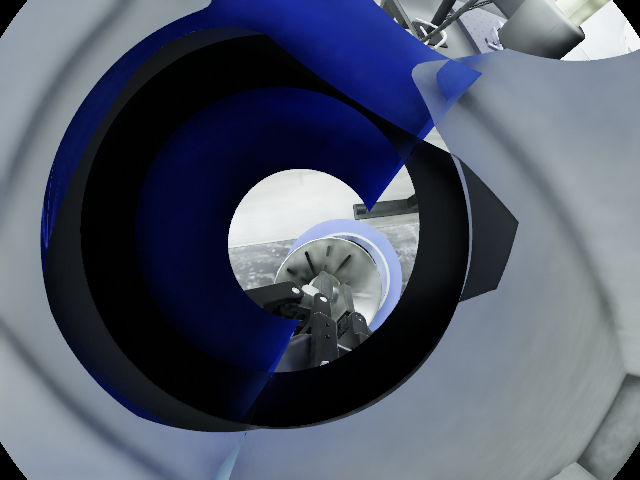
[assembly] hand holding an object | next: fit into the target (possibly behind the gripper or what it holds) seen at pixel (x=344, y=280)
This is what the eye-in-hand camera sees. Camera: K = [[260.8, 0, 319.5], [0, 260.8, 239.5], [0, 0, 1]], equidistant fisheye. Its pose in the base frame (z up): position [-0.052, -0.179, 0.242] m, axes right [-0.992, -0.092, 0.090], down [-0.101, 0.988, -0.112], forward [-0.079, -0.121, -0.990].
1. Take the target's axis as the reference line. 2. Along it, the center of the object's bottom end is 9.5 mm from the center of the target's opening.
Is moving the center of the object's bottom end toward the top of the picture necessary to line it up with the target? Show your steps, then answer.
Leading end at (324, 291), target at (344, 280)
Gap along the axis ≈ 9.5 mm
Pushed straight in, it lands at (323, 290)
Its miss has a component of 9.7 px toward the bottom of the picture
Scale that way ≈ 1.19 px/mm
Offset = 9.7 / 1.19 = 8.2 mm
Answer: Yes
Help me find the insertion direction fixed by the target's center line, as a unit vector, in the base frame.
[0.00, 0.00, -1.00]
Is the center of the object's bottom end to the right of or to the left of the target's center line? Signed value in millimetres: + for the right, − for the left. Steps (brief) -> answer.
Leading end at (324, 291), target at (344, 280)
Gap along the axis ≈ 9.5 mm
Pushed straight in, it lands at (323, 290)
Its miss has a component of 21.3 px to the left
Scale that way ≈ 1.18 px/mm
Offset = 21.3 / 1.18 = 18.1 mm
Answer: -18.1
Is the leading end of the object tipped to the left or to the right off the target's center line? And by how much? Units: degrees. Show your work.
Leading end at (324, 291)
10 mm back along its center line: (327, 293)
If it were straight, that would be at (325, 292)
The difference has a component of 2.0 px to the right
At about 1.31 px/mm, that's 2.0 / 1.31 = 1.5 mm
Its rear end leans asin(1.5 / 10) = 9° that way, so its leading end points to the left
Answer: Left, 9°
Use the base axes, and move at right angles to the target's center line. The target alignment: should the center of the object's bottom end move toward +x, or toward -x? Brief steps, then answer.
Move to the right ≈ 18.0 mm, along [-1.00, -0.09, 0.00]
Move toward the bottom of the picture ≈ -8.1 mm, along [-0.09, 1.00, 0.00]
x: 18.0 × -1.0 + -8.1 × -0.09 = -17.3 mm
Answer: -x
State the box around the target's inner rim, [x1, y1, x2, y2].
[299, 235, 387, 324]
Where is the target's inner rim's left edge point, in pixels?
(298, 280)
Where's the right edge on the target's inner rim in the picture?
(387, 279)
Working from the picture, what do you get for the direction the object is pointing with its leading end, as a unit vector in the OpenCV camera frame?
[-0.24, 0.03, 0.97]
